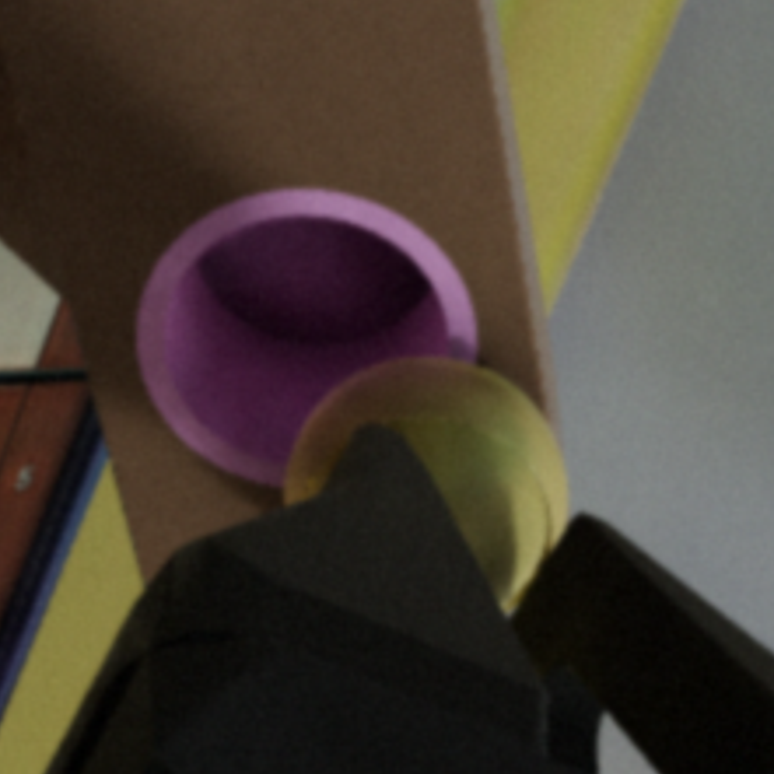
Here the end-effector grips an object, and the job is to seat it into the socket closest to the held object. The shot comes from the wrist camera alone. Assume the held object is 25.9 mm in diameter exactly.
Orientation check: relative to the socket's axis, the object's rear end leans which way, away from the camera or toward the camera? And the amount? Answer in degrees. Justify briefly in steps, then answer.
If it were straight, the object would be seen about 32° from end-on
It's seen about 30° from end-on
Its rear end leans 32 - 30 = 2° toward the camera, so its leading end points away from the camera
So: Toward, 2°

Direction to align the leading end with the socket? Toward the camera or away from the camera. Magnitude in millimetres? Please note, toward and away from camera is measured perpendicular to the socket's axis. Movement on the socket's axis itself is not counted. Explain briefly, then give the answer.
Leading end at (426, 470), socket at (305, 344)
Gap along the axis ≈ 3.4 mm
Pushed straight in, it lands at (426, 452)
Its miss has a component of 100.4 px away from the camera
Scale that way ≈ 9.26 px/mm
Offset = 100.4 / 9.26 = 10.8 mm
So: Toward, 10.8 mm

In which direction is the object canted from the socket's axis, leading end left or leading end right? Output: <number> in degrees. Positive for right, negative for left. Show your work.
Leading end at (426, 470)
10 mm back along its center line: (424, 526)
If it were straight, that would be at (426, 529)
The difference has a component of 2.0 px left
At about 11.22 px/mm, that's 2.0 / 11.22 = 0.2 mm
Its rear end leans asin(0.2 / 10) = 1° that way, so its leading end points right
So: 1

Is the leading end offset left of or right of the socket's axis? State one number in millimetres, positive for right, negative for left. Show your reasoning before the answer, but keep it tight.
Leading end at (426, 470), socket at (305, 344)
Gap along the axis ≈ 3.4 mm
Pushed straight in, it lands at (426, 452)
Its miss has a component of 126.4 px right
Scale that way ≈ 10.68 px/mm
Offset = 126.4 / 10.68 = 11.8 mm
So: 11.8

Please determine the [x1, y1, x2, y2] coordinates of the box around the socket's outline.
[164, 215, 448, 466]

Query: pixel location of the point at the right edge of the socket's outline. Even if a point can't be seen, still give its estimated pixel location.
(449, 352)

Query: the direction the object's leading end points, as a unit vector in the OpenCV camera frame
[0.09, -0.44, 0.89]

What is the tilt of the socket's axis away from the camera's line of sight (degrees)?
29°

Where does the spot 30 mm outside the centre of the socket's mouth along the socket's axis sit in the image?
(286, 521)

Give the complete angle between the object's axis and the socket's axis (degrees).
2°
